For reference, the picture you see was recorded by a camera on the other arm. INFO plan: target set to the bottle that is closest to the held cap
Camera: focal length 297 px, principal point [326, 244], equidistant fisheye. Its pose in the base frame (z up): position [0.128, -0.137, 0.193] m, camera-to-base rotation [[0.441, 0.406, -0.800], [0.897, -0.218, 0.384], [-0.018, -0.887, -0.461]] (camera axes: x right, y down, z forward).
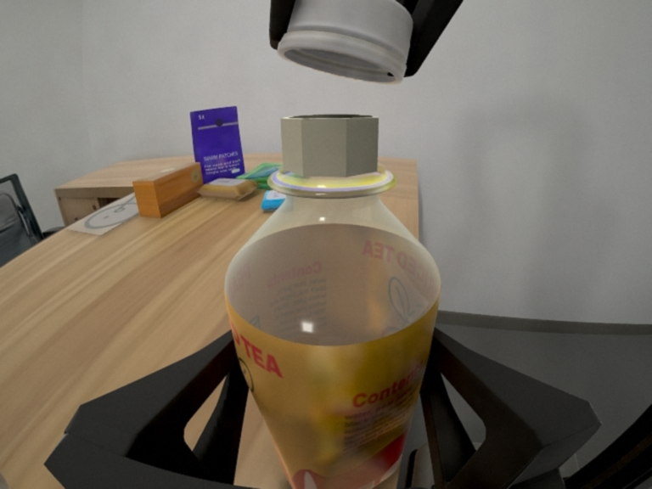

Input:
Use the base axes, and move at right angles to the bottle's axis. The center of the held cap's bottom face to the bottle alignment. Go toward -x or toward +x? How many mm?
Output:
-x, 0.7 mm
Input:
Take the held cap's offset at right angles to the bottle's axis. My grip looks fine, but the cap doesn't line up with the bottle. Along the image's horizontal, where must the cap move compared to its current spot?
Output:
To the left of it.
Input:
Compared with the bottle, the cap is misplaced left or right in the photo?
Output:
Right
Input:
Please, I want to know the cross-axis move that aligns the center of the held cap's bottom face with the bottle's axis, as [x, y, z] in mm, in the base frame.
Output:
[-0.7, -2.0, 0.0]
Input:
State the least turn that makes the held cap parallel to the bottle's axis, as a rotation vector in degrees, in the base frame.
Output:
[14, -3, 0]
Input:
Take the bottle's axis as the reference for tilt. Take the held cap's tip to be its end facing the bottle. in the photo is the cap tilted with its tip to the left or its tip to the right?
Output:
left
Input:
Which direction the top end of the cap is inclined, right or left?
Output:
It is inclined to the right.
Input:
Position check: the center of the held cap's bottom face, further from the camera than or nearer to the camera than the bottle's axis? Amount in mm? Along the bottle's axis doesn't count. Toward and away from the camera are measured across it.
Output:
Unclear from this view: probably between 15.0 mm nearer and 6.0 mm further. I'd look again from closer, or from another side.
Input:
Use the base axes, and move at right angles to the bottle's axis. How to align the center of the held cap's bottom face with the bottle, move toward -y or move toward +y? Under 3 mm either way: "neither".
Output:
neither
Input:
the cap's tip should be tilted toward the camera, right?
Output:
no
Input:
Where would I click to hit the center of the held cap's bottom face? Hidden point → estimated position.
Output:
[339, 66]
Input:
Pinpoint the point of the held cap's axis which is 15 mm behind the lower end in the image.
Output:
[353, 11]
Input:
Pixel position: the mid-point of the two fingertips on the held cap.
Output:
[339, 60]
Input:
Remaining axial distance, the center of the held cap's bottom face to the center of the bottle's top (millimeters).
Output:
12.2 mm
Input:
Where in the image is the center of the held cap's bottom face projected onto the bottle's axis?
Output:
[330, 66]
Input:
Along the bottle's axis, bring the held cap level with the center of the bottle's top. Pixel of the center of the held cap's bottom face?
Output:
[340, 115]
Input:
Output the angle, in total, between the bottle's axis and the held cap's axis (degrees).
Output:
15 degrees
